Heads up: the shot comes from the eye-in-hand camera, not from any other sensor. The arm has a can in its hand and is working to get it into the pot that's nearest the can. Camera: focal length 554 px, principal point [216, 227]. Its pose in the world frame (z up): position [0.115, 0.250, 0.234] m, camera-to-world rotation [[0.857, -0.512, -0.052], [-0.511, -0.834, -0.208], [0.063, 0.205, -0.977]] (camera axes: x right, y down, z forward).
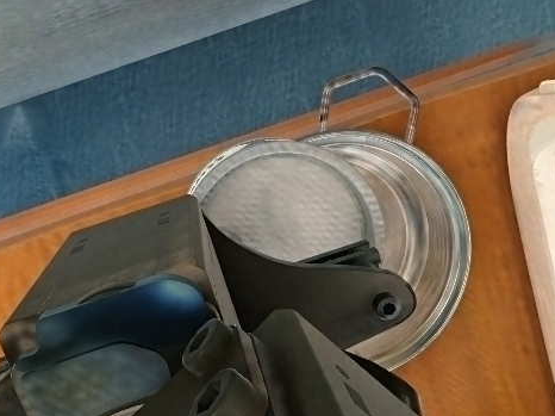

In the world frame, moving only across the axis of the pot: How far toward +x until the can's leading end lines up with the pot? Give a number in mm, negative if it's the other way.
+18
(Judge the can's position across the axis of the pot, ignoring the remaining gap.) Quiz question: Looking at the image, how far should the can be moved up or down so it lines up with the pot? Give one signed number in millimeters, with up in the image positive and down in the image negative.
-15 mm
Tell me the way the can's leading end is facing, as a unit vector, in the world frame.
[0.00, -0.01, -1.00]
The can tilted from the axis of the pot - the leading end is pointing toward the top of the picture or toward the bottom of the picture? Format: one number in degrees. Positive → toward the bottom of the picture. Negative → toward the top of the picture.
0
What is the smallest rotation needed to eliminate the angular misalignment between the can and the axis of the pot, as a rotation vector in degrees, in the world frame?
[1, 0, 0]
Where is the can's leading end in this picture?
[268, 225]
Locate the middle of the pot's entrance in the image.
[344, 262]
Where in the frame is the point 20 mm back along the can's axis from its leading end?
[276, 237]
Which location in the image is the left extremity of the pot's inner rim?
[217, 264]
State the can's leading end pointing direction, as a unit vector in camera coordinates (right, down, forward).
[-0.06, -0.20, 0.98]
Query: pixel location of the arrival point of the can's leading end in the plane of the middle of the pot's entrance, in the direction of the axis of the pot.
[267, 224]
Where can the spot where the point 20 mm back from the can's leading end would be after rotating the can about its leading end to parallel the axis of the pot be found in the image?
[277, 237]
